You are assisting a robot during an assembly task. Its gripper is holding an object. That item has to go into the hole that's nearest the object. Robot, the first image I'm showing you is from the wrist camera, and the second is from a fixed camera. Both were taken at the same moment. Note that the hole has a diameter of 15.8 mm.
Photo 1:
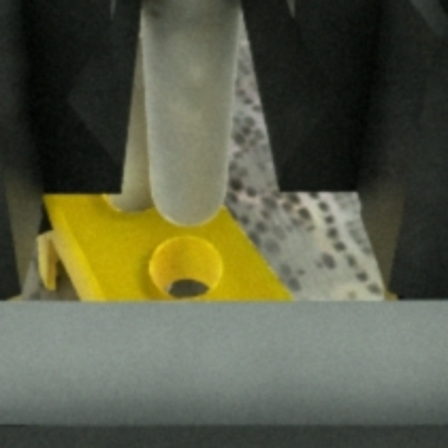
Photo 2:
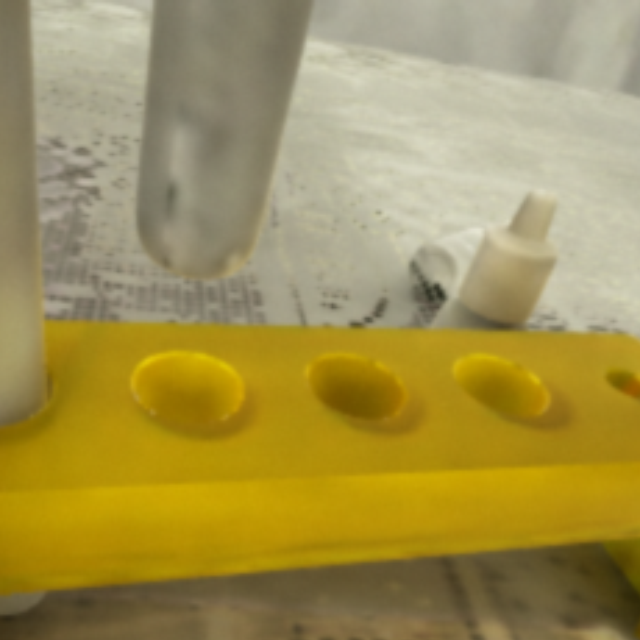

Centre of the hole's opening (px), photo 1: (186, 266)
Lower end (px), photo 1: (188, 205)
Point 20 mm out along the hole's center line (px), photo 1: (185, 211)
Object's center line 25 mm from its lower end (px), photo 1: (189, 124)
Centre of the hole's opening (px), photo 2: (188, 385)
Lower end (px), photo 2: (192, 260)
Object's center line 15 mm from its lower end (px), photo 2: (210, 145)
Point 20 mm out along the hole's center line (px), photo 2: (205, 264)
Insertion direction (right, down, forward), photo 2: [-0.18, 0.76, 0.62]
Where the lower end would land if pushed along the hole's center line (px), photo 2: (177, 378)
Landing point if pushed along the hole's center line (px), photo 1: (189, 258)

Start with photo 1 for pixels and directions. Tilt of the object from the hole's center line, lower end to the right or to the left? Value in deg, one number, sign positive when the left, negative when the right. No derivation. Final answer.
1

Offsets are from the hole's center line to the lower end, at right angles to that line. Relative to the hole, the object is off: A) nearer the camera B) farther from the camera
B

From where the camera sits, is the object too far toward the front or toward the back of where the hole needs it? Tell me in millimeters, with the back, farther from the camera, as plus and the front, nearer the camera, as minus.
+2 mm

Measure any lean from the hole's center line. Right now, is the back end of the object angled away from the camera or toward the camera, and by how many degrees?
Toward the camera, 2 degrees
